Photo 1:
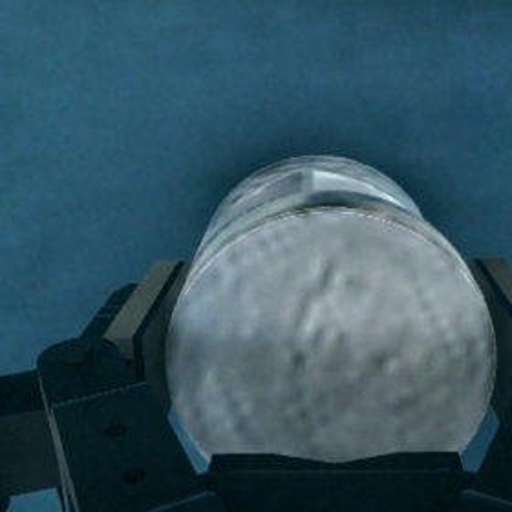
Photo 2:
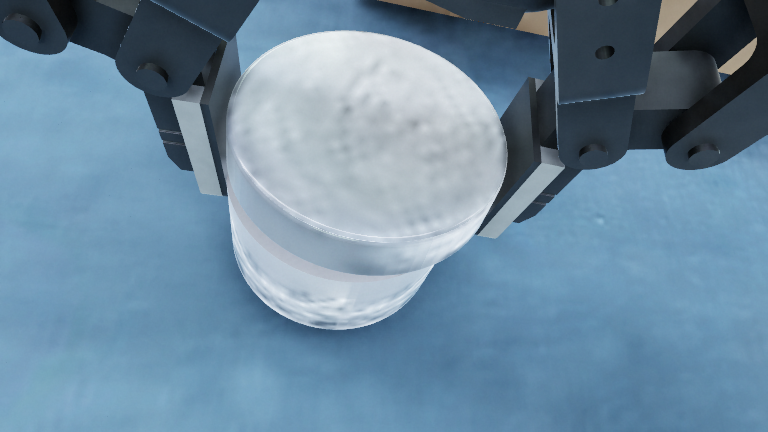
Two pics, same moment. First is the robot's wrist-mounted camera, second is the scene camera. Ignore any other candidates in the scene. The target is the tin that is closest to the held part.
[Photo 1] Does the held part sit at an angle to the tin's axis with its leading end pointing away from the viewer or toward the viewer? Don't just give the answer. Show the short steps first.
Leading end at (330, 342)
10 mm back along its center line: (330, 363)
If it were straight, that would be at (331, 367)
The difference has a component of 3.9 px toward the viewer
At about 4.84 px/mm, that's 3.9 / 4.84 = 0.8 mm
Its tail end leans asin(0.8 / 10) = 5° that way, so its leading end points away from the viewer
=> Away

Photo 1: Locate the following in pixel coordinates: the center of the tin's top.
(318, 328)

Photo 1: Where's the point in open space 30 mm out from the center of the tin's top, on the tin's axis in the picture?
(318, 408)

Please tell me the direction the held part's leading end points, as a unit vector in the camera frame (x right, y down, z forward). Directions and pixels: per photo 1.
[0.00, -0.22, 0.98]

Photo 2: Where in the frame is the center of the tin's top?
(351, 169)

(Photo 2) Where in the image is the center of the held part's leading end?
(364, 157)

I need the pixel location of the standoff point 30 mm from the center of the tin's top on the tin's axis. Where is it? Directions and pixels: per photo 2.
(372, 83)

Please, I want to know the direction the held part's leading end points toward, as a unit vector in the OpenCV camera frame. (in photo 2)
[-0.19, 0.55, 0.81]

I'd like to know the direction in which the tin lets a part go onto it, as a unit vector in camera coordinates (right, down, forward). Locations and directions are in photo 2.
[-0.19, 0.48, 0.86]

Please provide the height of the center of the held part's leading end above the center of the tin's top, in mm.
5.8

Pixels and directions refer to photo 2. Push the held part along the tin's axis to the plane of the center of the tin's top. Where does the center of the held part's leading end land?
(360, 171)

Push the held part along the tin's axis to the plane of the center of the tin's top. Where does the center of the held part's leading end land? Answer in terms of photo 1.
(329, 329)
